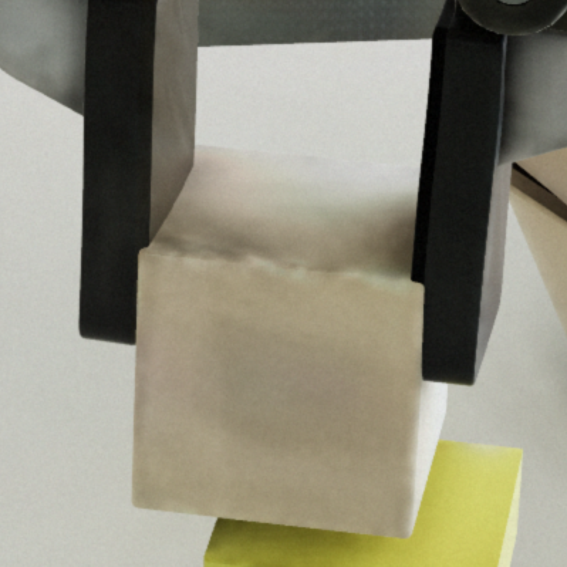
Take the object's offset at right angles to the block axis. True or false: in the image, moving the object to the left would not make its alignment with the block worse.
False
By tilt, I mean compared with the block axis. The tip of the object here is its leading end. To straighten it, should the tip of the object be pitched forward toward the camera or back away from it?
The tip should be pitched back away from the camera.
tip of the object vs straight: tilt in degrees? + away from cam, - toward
-3°
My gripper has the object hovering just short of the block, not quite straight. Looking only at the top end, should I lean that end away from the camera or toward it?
Toward the camera.
